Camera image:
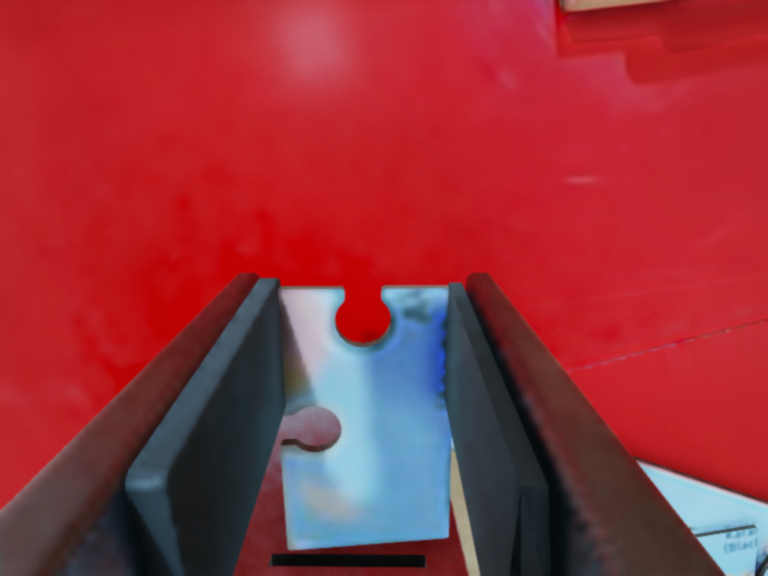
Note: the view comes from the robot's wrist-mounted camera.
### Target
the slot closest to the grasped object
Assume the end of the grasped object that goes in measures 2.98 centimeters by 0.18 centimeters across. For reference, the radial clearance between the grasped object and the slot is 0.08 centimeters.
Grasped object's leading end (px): (367, 543)
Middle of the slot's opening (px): (348, 560)
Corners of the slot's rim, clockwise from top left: (271, 553), (425, 554), (426, 567), (268, 566)
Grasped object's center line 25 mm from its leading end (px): (367, 427)
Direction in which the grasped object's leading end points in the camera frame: [-0.01, 0.95, 0.30]
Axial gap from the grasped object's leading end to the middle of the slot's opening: 8.6 mm
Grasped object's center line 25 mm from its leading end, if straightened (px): (368, 418)
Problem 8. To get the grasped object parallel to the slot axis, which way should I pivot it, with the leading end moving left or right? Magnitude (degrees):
1 degree left
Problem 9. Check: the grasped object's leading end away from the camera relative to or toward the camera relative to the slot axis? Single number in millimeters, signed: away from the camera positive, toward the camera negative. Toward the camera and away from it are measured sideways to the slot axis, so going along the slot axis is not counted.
-6.2
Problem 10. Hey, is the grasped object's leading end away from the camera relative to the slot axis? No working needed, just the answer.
No
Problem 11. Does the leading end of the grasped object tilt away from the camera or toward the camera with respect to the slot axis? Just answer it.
Away
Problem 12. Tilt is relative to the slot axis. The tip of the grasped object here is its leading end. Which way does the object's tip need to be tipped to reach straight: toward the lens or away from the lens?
Toward the lens, by 7°.
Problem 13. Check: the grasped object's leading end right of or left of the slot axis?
Right
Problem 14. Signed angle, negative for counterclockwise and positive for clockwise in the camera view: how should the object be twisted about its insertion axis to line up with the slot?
3°
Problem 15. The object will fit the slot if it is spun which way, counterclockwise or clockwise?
clockwise
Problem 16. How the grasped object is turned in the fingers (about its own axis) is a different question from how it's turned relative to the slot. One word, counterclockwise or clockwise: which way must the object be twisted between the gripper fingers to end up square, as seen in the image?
clockwise
